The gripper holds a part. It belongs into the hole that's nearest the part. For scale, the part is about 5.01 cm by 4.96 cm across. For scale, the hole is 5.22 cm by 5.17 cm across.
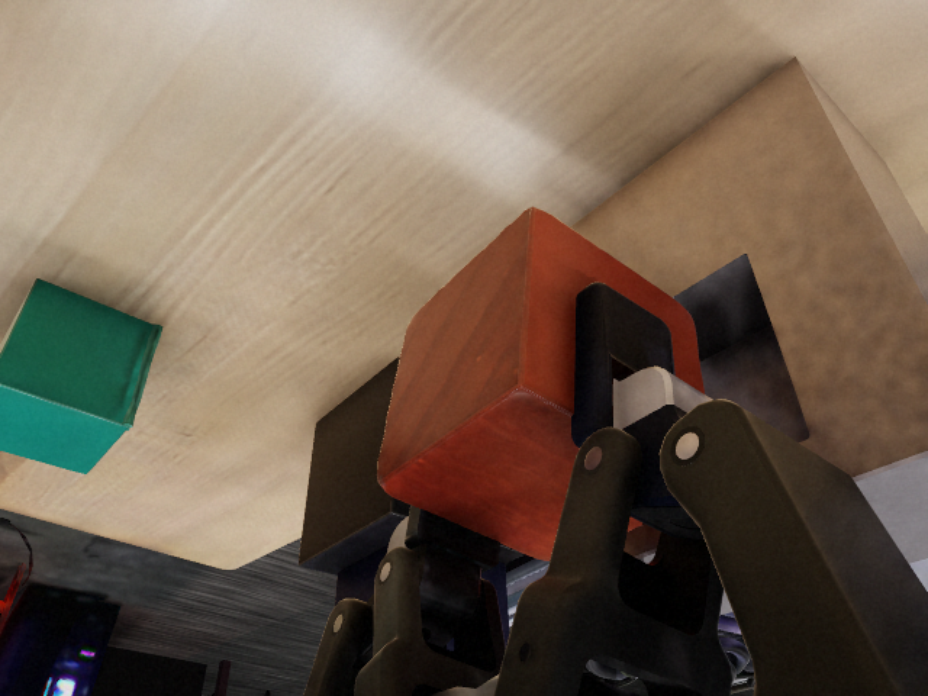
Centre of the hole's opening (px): (677, 386)
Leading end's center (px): (622, 439)
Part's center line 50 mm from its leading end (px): (454, 346)
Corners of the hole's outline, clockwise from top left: (584, 350), (746, 252), (812, 438), (609, 520)
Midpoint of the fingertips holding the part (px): (539, 362)
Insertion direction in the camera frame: [0.76, 0.38, 0.53]
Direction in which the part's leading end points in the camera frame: [0.80, 0.45, 0.40]
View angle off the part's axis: 52.3 degrees
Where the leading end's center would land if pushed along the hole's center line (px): (641, 448)
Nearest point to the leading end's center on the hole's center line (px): (660, 376)
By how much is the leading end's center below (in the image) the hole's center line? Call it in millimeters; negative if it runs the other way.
17.5
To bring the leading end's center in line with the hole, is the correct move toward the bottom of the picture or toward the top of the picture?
Up
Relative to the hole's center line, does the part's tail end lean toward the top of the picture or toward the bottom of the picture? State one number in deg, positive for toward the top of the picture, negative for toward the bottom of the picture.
1.6
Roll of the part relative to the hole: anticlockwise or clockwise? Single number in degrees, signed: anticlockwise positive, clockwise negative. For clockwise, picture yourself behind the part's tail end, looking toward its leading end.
-1.4
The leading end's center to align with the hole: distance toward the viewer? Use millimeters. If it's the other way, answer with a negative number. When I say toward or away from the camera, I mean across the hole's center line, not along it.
0.7
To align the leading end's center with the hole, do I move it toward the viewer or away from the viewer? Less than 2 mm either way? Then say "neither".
neither
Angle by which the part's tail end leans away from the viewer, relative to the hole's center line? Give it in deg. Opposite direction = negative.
8.8
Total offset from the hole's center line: 17.5 mm
